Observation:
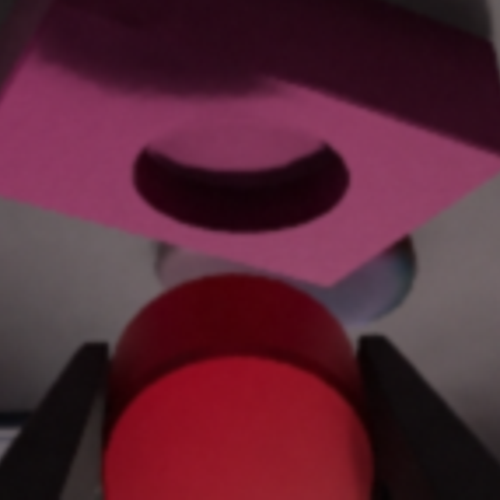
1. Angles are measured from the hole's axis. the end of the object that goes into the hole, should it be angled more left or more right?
right

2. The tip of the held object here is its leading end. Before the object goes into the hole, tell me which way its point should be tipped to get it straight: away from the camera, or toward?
Toward

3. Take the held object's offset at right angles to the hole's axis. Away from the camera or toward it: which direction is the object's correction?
Away from the camera.

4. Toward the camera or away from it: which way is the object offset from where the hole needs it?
Toward
